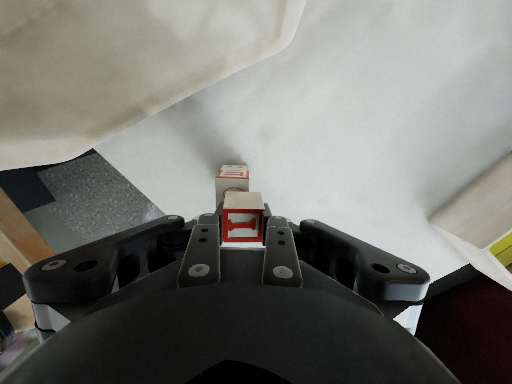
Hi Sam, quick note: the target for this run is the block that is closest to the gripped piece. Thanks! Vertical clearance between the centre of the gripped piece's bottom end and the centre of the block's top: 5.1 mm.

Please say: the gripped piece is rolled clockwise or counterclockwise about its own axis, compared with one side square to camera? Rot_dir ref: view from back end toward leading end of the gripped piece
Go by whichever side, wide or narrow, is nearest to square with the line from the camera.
Clockwise
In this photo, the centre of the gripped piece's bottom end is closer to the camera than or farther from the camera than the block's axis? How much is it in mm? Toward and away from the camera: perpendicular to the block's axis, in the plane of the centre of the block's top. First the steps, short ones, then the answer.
Leading end at (243, 206), block at (232, 193)
Gap along the axis ≈ 5.1 mm
Pushed straight on, it lands at (243, 204)
Its miss has a component of 8.3 px farther from the camera
Scale that way ≈ 1.03 px/mm
Offset = 8.3 / 1.03 = 8.1 mm
Answer: 8.1 mm farther
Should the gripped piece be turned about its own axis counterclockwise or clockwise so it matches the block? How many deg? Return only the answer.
1° counterclockwise
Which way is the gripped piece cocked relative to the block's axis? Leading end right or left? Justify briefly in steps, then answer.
Leading end at (243, 206)
20 mm back along its center line: (243, 219)
If it were straight, that would be at (241, 216)
The difference has a component of 1.8 px right
At about 1.27 px/mm, that's 1.8 / 1.27 = 1.4 mm
Its back end leans asin(1.4 / 20) = 4° that way, so its leading end points left
Answer: Left
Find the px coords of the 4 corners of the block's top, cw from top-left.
(214, 176), (249, 178), (248, 209), (215, 208)
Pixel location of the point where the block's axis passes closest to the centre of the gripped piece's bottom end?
(231, 195)
